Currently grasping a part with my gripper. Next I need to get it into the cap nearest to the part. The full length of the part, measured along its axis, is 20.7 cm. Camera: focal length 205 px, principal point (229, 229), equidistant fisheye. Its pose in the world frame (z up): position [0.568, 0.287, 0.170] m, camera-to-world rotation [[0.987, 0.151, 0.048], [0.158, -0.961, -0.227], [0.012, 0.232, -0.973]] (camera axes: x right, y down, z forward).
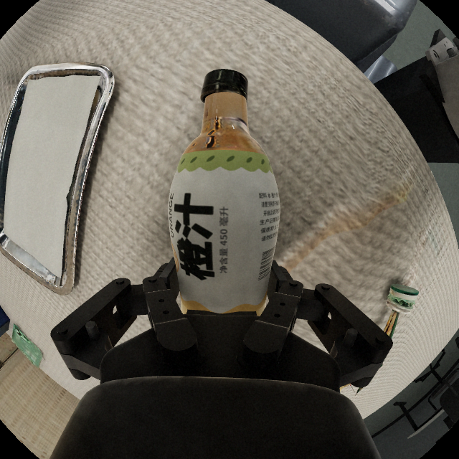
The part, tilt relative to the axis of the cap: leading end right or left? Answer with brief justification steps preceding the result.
Leading end at (225, 100)
50 mm back along its center line: (224, 175)
If it were straight, that would be at (216, 175)
The difference has a component of 7.7 px right
At about 1.62 px/mm, that's 7.7 / 1.62 = 4.8 mm
Its rear end leans asin(4.8 / 50) = 6° that way, so its leading end points left
So: Left
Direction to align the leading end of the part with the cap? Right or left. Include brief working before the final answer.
Leading end at (225, 100), cap at (223, 101)
Gap along the axis ≈ 2.0 mm
Pushed straight in, it lands at (226, 97)
Its miss has a component of 1.9 px right
Scale that way ≈ 1.53 px/mm
Offset = 1.9 / 1.53 = 1.2 mm
So: Left
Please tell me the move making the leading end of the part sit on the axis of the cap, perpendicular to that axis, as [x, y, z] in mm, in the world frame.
[-1.7, -0.1, -7.0]
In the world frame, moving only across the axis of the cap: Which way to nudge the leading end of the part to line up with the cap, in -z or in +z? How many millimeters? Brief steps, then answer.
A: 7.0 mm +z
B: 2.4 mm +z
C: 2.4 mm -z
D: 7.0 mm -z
Move right ≈ -1.3 mm, along [1.00, 0.05, -0.06]
Move away from the camera ≈ 7.1 mm, along [-0.06, 0.00, -1.00]
z: -1.3 × -0.06 + 7.1 × -1.0 = -7.0 mm
So: D
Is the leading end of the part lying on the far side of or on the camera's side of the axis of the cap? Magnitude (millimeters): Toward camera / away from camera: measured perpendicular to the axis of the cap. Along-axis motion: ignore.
7.1 mm to the camera's side
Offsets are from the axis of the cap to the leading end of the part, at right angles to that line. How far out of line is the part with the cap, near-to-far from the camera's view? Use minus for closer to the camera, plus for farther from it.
-7.1 mm
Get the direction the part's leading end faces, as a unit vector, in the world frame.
[-0.15, 0.99, -0.01]
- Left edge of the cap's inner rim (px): (202, 99)
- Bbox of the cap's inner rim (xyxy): [202, 92, 244, 108]
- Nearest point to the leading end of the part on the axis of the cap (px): (223, 103)
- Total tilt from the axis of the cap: 6°
